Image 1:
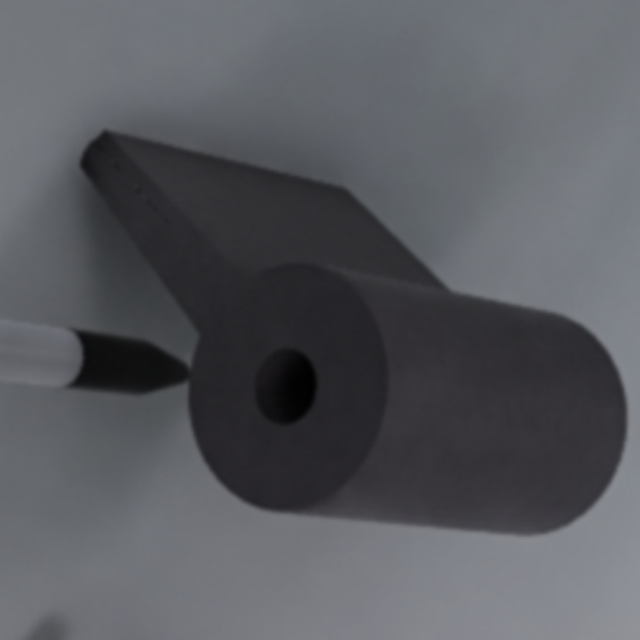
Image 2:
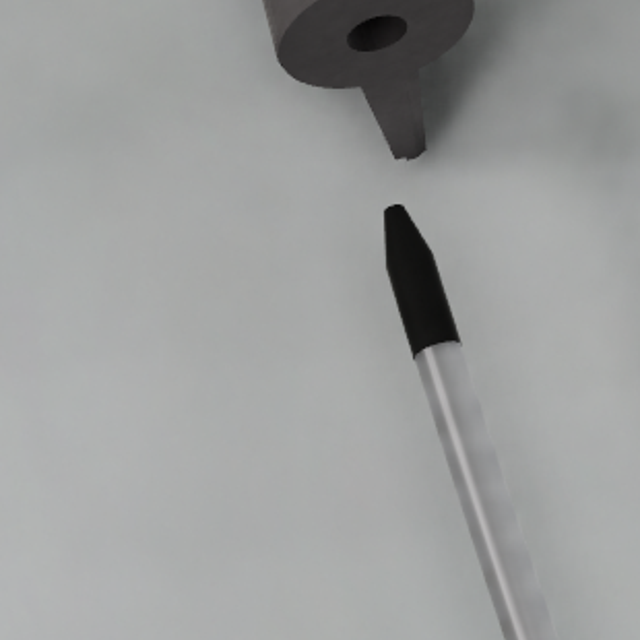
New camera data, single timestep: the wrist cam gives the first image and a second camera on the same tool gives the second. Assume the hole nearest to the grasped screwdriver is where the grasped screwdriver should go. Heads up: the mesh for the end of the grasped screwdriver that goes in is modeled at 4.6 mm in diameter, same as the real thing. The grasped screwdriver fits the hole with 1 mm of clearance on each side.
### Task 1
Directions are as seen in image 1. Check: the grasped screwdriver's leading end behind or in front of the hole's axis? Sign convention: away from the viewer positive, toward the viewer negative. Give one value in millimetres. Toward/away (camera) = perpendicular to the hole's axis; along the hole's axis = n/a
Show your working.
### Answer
Image 1: leading end at x=183, y=373, hole at x=285, y=386
Image 2: leading end at x=392, y=204, hole at x=377, y=33
Let g be the gap along the axis, d the offset away from image 1's camera, and s the offset downward in image 1
s ≈ 0.1 mm
In image 1 it looks 8.0 mm out along the axis: 0.6 g + 0.8 d = 8.0
In image 2 it looks 15.7 mm out along the axis: 0.86 g + 0.42 d - 0.3 s = 15.7
Solving: g = 21.2 mm, d = -5.9 mm
Answer: -5.9
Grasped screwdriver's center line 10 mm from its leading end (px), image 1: x=102, y=362
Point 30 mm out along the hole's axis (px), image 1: x=55, y=352
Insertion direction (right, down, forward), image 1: [0.66, 0.11, 0.74]
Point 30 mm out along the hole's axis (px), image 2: x=458, y=293
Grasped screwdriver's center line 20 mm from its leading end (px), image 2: x=454, y=403
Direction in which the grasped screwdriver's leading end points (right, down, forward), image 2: [-0.32, -0.90, 0.28]
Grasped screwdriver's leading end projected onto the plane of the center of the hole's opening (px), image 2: x=338, y=19
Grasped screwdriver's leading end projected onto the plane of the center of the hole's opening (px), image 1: x=342, y=396
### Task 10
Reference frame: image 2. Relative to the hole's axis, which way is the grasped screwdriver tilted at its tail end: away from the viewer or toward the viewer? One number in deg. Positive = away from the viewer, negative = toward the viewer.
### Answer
-1
